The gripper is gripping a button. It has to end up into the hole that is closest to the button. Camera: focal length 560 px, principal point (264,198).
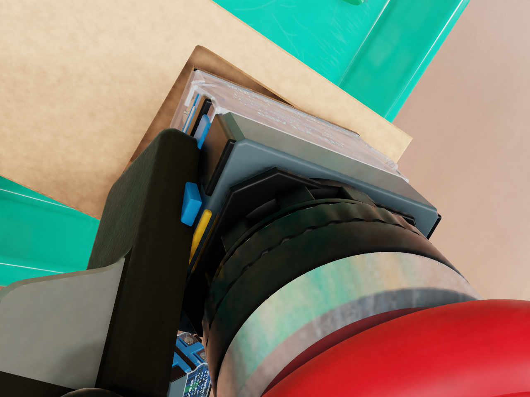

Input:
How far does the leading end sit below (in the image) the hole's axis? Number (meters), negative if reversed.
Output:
-0.0002

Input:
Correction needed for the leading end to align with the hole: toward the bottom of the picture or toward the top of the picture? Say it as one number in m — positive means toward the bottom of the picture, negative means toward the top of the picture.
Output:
0.0002

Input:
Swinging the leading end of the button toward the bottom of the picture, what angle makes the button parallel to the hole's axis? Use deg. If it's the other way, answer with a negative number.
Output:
5

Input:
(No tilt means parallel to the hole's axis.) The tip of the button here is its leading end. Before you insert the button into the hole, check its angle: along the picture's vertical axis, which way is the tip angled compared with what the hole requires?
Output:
Up

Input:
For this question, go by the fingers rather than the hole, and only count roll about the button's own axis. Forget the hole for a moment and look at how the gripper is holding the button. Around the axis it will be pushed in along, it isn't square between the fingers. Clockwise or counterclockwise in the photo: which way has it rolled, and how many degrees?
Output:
counterclockwise, 8 degrees

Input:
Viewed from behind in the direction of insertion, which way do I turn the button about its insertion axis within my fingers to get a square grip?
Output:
Clockwise

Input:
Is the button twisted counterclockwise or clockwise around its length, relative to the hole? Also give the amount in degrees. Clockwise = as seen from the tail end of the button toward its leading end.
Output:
counterclockwise, 10°

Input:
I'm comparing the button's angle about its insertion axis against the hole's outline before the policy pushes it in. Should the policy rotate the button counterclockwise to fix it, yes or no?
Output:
No.
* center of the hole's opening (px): (241,160)
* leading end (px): (248,167)
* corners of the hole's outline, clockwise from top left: (198,42), (353,141), (277,258), (118,180)
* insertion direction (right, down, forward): [-0.28, -0.33, 0.90]
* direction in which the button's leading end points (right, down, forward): [-0.22, -0.43, 0.88]
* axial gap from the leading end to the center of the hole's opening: 0.0062 m
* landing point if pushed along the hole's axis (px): (240,159)
